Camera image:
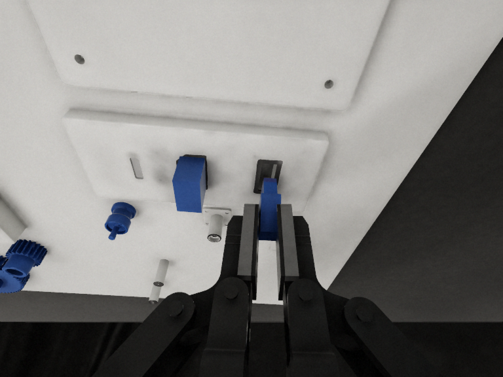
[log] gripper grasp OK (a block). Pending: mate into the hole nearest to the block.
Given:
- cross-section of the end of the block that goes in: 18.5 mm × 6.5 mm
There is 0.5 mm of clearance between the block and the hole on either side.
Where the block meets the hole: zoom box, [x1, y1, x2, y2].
[220, 120, 340, 240]
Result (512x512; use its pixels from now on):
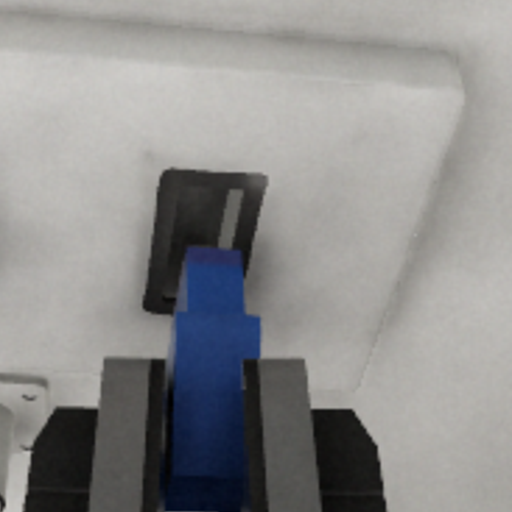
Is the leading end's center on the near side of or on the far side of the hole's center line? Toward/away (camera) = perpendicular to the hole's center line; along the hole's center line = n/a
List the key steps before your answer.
Leading end at (204, 292), hole at (201, 248)
Gap along the axis ≈ 1.7 mm
Pushed straight in, it lands at (203, 282)
Its miss has a component of 34.1 px to the far side
Scale that way ≈ 5.86 px/mm
Offset = 34.1 / 5.86 = 5.8 mm
So: far side
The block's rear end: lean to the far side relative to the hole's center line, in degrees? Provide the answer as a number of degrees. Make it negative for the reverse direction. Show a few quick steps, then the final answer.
If it were straight, the block would be seen about 46° from end-on
It's seen about 56° from end-on
Its rear end leans 56 - 46 = 10° to the far side, so its leading end points to the near side
So: +10
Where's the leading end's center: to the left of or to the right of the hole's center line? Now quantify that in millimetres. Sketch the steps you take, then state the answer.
Leading end at (204, 292), hole at (201, 248)
Gap along the axis ≈ 1.7 mm
Pushed straight in, it lands at (203, 282)
Its miss has a component of 1.7 px right
Scale that way ≈ 8.36 px/mm
Offset = 1.7 / 8.36 = 0.2 mm
So: right, 0.2 mm
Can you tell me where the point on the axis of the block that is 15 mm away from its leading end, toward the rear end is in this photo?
(206, 401)
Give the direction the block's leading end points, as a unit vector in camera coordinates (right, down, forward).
[0.02, -0.83, 0.56]
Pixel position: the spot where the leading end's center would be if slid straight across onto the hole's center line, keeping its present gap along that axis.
(201, 258)
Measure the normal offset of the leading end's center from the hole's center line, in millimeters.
5.8 mm
